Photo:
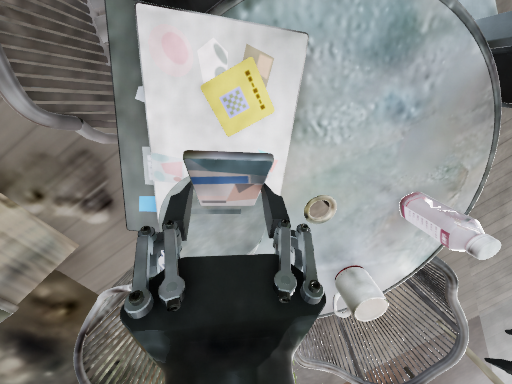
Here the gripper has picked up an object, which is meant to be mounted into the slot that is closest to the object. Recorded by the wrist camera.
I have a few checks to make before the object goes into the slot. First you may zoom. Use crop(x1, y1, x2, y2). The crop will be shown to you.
crop(140, 90, 280, 230)
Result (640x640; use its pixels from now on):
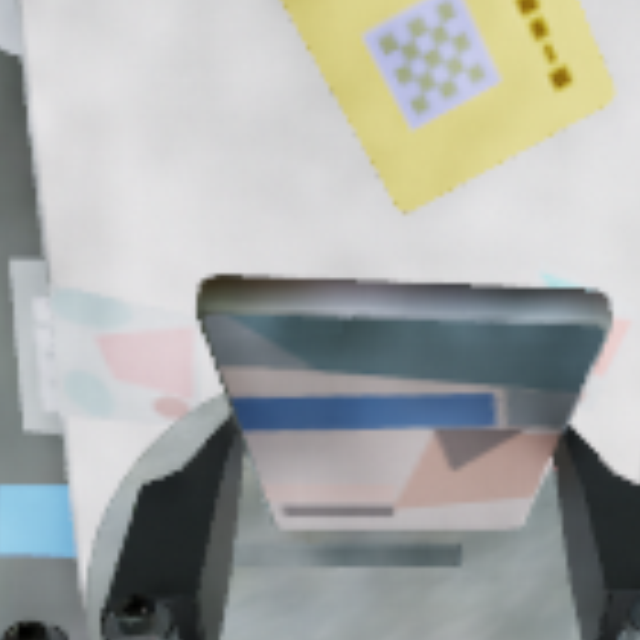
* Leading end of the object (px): (400, 518)
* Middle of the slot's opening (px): (345, 554)
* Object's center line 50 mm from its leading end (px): (404, 444)
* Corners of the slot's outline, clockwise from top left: (226, 542), (462, 542), (462, 567), (222, 567)
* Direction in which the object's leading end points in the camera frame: [-0.15, 0.36, 0.92]

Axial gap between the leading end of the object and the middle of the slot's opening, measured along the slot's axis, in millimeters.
Hard to tell from this far: about 5 to 32 mm. A closer look would help.
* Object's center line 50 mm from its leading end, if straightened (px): (401, 407)
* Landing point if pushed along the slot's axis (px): (400, 556)

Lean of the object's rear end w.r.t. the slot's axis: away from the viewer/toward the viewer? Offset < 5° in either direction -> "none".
Toward

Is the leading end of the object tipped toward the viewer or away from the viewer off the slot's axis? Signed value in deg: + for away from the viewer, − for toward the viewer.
10

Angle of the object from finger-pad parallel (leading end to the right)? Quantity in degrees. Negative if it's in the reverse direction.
0

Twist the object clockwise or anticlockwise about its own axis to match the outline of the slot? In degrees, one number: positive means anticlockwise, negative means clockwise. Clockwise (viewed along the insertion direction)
-1
